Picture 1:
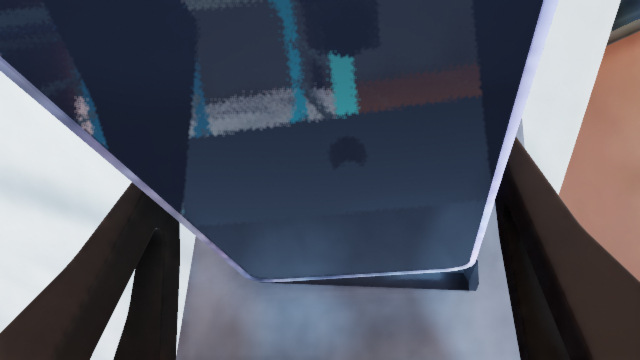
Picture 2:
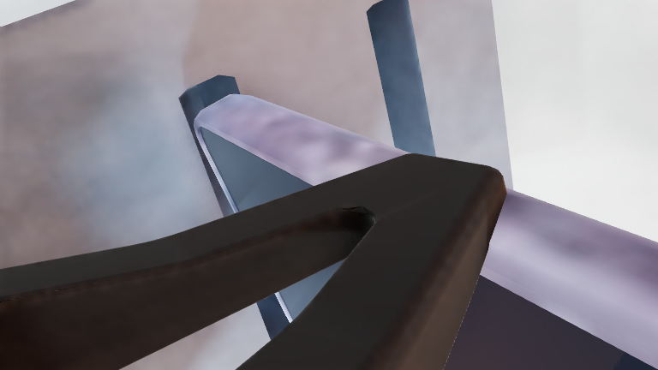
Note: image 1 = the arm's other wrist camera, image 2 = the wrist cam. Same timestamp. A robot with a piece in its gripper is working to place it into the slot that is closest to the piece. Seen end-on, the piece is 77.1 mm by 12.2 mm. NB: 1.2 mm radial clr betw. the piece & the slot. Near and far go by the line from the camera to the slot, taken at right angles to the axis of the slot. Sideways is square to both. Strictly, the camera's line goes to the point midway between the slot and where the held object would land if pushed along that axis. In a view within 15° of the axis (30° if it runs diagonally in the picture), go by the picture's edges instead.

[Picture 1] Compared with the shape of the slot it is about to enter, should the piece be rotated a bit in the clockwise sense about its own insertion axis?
Yes
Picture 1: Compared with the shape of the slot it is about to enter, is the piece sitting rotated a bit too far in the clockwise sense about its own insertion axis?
No
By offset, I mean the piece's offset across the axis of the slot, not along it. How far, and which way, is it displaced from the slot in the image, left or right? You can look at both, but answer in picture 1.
2.2 mm left
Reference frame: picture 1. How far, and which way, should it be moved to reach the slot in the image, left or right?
2.2 mm right
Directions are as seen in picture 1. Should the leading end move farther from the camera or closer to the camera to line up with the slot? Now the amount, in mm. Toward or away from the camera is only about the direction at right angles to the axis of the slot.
farther, 1.4 mm
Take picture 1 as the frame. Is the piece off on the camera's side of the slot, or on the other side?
the camera's side
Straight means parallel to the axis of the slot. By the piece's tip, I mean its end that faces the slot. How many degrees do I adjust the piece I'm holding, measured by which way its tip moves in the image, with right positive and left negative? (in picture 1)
-4°
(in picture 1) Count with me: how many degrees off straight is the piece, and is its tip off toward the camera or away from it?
3 degrees, away from the camera.
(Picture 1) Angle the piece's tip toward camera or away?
toward
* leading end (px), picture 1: [359, 261]
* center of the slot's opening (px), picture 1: [366, 266]
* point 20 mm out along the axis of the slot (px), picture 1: [364, 248]
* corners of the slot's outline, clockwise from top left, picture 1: [260, 244], [477, 251], [479, 291], [256, 282]
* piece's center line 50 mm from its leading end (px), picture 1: [341, 214]
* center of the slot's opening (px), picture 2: [254, 222]
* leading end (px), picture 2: [270, 234]
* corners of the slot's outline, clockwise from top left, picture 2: [176, 93], [231, 68], [314, 320], [274, 349]
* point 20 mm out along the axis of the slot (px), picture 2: [296, 249]
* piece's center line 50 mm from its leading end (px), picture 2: [392, 324]
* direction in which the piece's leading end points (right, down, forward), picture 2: [-0.51, -0.26, 0.82]
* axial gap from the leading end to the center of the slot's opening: 11.7 mm
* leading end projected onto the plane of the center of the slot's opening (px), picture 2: [247, 219]
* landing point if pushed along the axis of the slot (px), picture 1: [360, 271]
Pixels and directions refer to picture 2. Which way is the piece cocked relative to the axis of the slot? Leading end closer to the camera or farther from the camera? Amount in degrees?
farther, 5 deg
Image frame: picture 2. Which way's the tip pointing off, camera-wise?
Away from the camera.
